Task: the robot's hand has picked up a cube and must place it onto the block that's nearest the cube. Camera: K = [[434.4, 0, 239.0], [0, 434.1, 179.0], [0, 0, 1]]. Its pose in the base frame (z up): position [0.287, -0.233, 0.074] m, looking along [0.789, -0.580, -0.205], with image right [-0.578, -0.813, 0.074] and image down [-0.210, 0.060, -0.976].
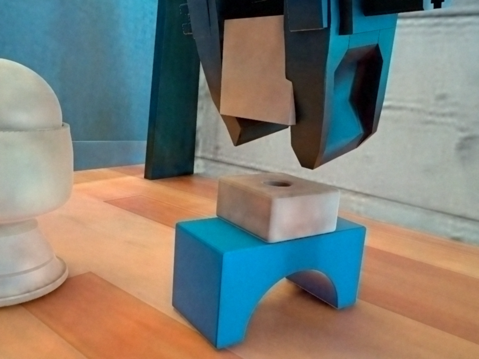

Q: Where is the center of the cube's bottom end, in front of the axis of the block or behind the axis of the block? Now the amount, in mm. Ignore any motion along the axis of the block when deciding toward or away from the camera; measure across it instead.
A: 0.2 mm in front
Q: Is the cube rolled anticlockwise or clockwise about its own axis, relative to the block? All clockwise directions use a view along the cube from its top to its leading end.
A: Anticlockwise
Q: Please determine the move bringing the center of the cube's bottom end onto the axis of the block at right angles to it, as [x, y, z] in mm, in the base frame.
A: [0.0, -0.2, 0.0]
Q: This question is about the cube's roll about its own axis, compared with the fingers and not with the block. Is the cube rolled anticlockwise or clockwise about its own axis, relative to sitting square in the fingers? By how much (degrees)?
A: 6 degrees anticlockwise
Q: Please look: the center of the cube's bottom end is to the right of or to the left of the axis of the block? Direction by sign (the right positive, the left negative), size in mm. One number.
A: -0.1
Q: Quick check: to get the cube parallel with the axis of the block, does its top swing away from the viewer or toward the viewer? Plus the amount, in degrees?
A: 1 degree away
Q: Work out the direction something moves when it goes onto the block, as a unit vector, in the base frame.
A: [0.00, 0.00, -1.00]
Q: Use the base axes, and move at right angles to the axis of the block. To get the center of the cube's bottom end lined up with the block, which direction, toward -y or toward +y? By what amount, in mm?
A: 0.2 mm -y
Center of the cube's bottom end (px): (283, 118)
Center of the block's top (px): (278, 182)
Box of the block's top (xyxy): [215, 171, 343, 197]
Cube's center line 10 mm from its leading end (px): (286, 86)
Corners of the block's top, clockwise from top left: (215, 175), (281, 171), (343, 189), (273, 197)
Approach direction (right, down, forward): [-0.07, 0.98, 0.20]
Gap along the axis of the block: 20.9 mm
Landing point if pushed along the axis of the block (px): (277, 182)
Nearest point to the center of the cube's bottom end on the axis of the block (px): (284, 118)
